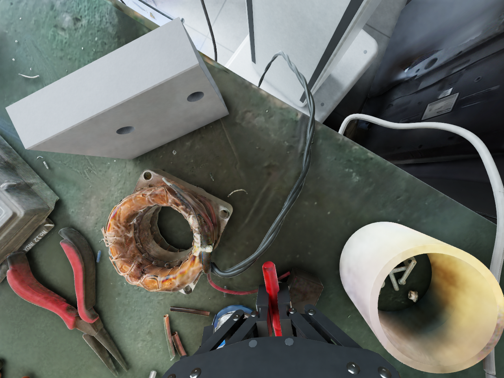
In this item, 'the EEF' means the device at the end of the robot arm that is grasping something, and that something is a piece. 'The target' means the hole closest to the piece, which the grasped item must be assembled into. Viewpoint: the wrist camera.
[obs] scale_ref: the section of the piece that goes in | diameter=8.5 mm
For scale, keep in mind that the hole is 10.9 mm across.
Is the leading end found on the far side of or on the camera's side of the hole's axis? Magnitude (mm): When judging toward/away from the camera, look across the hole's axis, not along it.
0.1 mm to the camera's side

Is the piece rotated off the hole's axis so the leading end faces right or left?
right

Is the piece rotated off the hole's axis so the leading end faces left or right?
right

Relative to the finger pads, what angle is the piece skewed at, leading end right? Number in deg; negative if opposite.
-1

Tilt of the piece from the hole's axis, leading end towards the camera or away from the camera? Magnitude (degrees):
12 deg towards
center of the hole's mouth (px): [195, 96]
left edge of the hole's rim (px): [187, 100]
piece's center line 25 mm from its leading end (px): [274, 297]
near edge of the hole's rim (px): [193, 92]
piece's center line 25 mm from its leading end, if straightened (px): [283, 299]
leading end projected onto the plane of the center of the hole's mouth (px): [195, 96]
